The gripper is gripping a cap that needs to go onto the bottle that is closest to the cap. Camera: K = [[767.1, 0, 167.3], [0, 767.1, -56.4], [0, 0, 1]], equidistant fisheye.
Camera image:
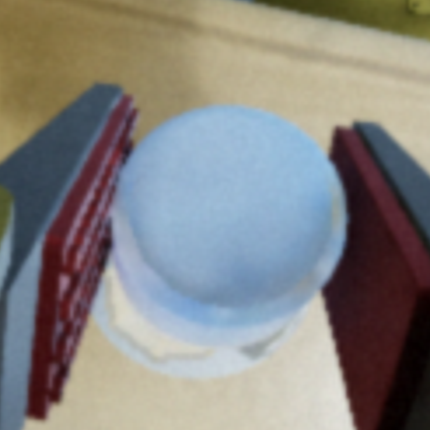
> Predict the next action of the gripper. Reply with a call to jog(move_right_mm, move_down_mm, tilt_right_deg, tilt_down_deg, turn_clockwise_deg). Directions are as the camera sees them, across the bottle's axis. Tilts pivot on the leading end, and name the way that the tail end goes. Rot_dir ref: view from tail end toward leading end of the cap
jog(-8.4, 9.6, -7, 19, 0)
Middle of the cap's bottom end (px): [217, 249]
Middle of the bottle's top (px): [173, 294]
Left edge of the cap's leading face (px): [114, 245]
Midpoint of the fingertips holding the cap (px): [227, 178]
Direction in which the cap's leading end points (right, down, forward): [-0.03, 0.60, 0.80]
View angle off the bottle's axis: 10°

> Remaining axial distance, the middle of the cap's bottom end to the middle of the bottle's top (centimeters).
Hard to tell when looking along the axis: roughly 0.60 to 2.10 cm. A look from the side would settle it.
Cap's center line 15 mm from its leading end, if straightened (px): [213, 258]
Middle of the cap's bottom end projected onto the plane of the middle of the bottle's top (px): [221, 242]
